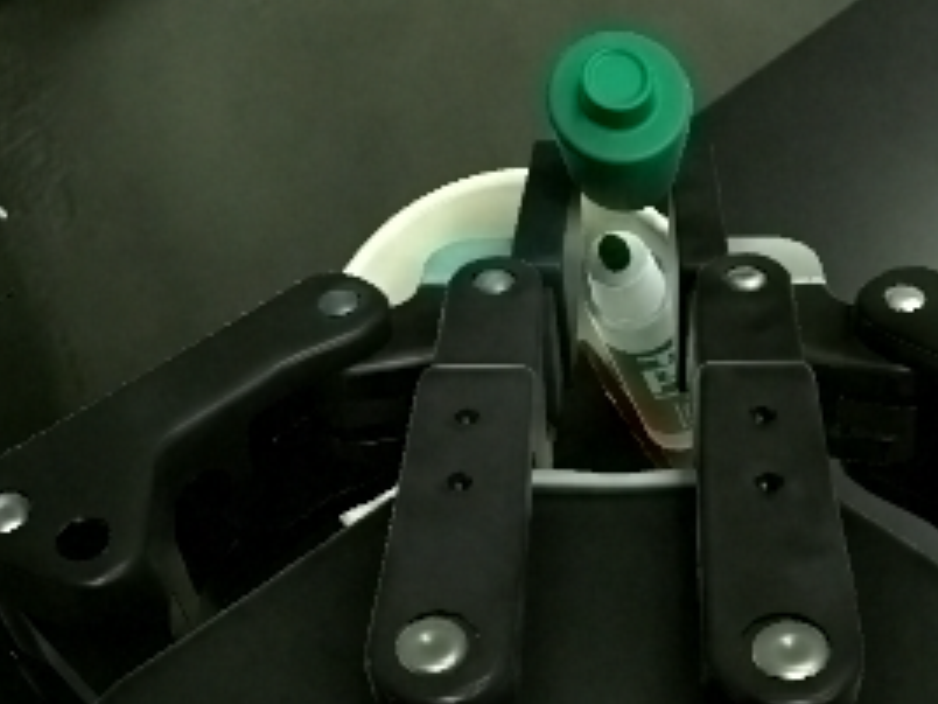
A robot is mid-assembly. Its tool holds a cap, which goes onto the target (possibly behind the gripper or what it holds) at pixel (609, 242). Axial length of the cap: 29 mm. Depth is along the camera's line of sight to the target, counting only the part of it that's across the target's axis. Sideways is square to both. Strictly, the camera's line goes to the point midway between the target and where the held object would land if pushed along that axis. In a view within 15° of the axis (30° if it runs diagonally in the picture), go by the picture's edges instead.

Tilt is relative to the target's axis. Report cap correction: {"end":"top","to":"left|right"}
{"end":"top","to":"left"}
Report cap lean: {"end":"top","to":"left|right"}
{"end":"top","to":"right"}
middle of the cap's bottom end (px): (622,160)
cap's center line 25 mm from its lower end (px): (617,84)
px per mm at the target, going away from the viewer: 5.5
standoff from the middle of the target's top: 27.3 mm
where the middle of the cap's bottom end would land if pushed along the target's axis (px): (654,217)
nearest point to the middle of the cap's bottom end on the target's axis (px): (570,189)
